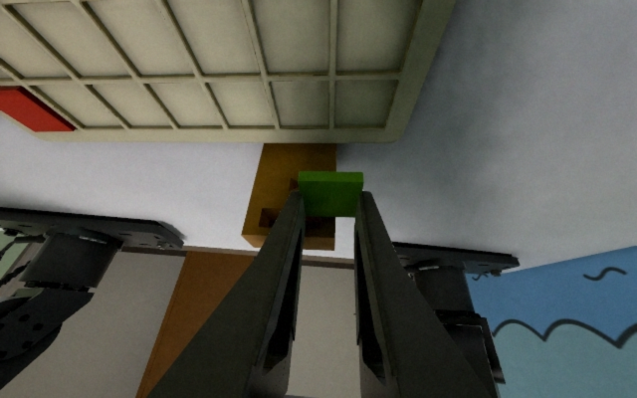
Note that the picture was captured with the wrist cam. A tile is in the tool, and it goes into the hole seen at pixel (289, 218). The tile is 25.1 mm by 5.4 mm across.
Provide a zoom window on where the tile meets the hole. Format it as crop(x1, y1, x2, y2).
crop(200, 130, 460, 390)
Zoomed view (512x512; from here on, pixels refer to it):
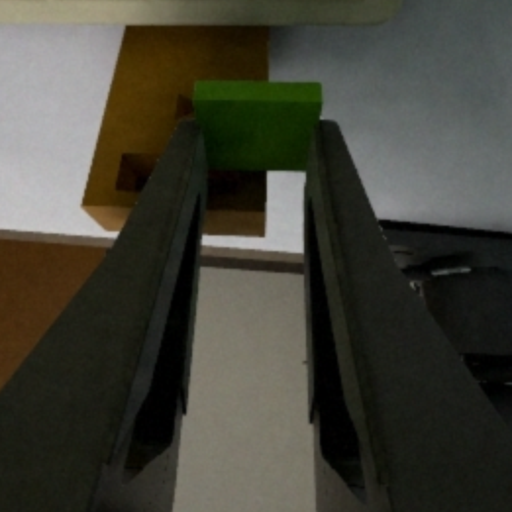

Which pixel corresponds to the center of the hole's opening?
[177, 173]

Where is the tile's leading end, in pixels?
[256, 161]

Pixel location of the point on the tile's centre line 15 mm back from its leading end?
[257, 122]

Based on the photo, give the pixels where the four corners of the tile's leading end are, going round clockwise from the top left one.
[205, 151], [307, 153], [308, 172], [203, 169]

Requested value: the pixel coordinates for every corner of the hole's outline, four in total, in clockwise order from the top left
[122, 153], [238, 155], [235, 194], [114, 190]

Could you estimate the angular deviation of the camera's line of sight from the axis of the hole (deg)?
27 deg

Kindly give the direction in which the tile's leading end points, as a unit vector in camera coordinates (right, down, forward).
[0.03, 0.60, 0.80]

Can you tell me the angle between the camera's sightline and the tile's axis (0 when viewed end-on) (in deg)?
34 deg

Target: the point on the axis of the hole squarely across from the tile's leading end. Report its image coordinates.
[174, 166]

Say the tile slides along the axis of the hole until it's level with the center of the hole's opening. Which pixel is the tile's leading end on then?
[256, 168]

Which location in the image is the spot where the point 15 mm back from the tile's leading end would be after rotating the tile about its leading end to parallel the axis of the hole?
[255, 130]

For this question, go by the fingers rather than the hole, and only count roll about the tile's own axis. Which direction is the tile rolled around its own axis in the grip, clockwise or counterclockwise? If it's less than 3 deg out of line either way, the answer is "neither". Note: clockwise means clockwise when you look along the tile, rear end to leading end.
neither

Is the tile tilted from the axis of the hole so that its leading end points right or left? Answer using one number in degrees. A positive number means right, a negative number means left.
-3

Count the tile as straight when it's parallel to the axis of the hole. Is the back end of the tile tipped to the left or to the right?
right

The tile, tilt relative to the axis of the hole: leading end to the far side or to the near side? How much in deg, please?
near side, 7 deg

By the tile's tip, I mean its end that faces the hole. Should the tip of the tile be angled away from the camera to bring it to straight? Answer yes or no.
yes

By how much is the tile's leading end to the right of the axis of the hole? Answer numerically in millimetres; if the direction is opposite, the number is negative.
+19.6

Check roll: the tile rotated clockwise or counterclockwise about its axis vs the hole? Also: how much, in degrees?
counterclockwise, 1 deg
